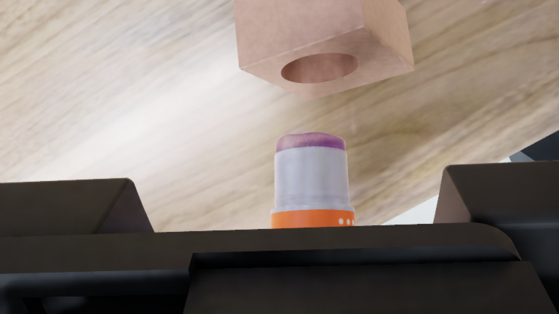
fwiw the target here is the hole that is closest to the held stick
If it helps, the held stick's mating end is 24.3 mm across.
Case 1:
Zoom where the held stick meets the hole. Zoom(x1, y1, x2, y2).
zoom(200, 10, 420, 230)
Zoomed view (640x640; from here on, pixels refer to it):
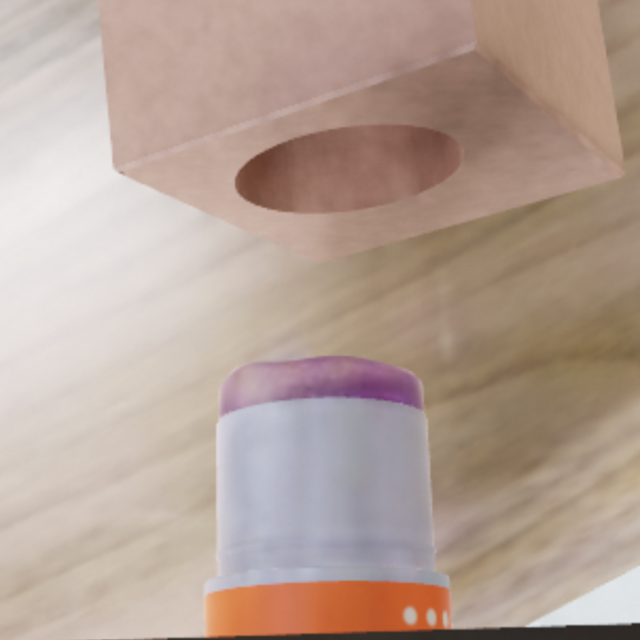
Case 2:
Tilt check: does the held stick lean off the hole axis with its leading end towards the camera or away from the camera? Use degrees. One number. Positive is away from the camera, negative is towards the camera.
1.1
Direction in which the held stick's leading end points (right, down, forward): [-0.02, -0.98, 0.22]
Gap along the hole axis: 24.4 mm
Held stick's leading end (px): [318, 374]
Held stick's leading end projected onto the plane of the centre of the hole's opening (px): [295, 176]
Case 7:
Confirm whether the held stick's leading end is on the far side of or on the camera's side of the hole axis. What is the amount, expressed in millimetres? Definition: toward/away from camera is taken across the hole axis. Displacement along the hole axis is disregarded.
Camera's side, 0.8 mm
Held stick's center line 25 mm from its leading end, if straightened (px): [343, 588]
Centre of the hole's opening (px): [348, 172]
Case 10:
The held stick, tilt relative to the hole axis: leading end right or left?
Right
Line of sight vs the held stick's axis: 75.4°
